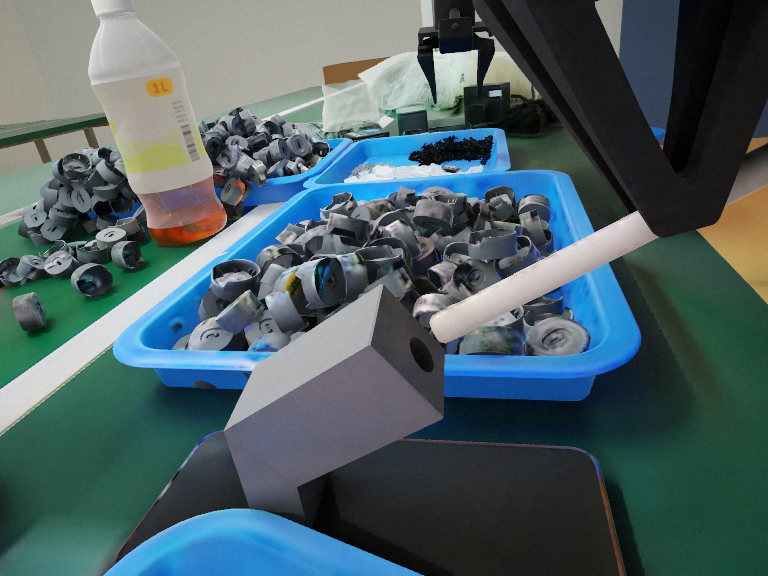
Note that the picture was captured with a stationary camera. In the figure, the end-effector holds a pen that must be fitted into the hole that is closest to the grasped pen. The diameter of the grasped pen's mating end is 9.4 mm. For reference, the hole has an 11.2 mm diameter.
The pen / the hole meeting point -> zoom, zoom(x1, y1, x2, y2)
zoom(380, 230, 550, 400)
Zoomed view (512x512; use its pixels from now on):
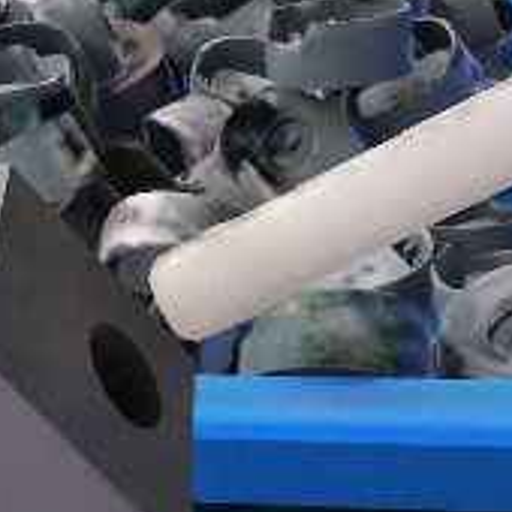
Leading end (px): [165, 305]
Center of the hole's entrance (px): [126, 375]
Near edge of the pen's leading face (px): [158, 309]
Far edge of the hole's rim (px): [147, 363]
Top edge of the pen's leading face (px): [144, 263]
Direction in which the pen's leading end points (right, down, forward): [-0.85, 0.46, 0.23]
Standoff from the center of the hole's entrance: 5 mm
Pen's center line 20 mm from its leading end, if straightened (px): [342, 205]
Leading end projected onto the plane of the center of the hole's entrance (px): [126, 327]
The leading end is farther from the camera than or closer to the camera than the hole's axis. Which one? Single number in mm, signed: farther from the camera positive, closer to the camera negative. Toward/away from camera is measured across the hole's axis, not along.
5
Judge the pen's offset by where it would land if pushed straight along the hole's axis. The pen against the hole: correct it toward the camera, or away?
toward the camera
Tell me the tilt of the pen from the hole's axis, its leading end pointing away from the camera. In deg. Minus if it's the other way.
-12
